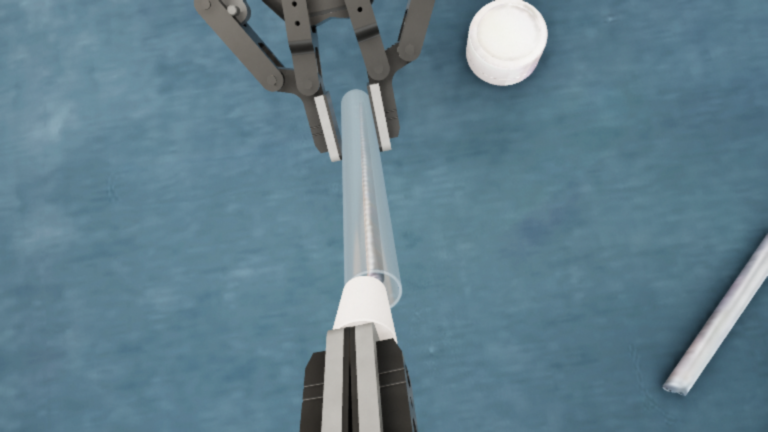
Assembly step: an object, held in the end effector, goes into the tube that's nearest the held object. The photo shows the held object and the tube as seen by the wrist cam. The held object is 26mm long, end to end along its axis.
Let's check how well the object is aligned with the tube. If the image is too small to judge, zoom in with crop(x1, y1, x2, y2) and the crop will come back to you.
crop(280, 220, 420, 360)
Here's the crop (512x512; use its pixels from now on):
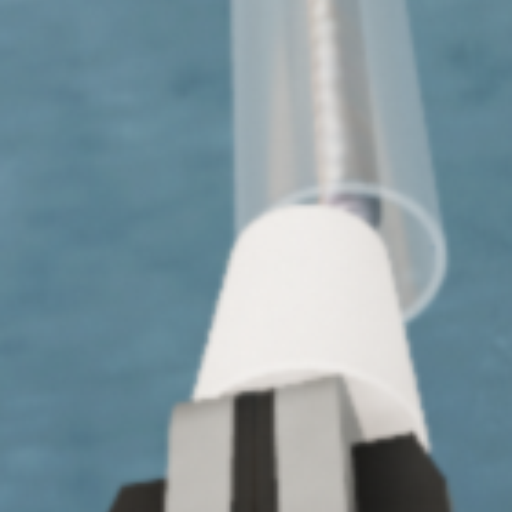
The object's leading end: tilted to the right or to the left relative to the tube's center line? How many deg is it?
right, 4°
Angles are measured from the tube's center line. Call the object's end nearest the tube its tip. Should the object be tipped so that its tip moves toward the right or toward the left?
Its tip should move toward the left.
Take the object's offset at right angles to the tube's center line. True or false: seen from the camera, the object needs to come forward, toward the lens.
False
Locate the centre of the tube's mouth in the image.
(342, 267)
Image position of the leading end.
(309, 262)
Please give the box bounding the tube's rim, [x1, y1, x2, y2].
[250, 195, 432, 337]
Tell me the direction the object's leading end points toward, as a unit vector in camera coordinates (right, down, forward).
[-0.02, -0.51, 0.86]
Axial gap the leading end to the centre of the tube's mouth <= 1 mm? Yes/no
no
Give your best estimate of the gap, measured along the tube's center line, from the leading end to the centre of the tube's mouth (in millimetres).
4.1 mm
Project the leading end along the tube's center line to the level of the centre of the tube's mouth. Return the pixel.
(307, 234)
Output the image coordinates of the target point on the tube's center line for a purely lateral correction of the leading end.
(344, 295)
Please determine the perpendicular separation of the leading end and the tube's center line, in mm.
5.6 mm
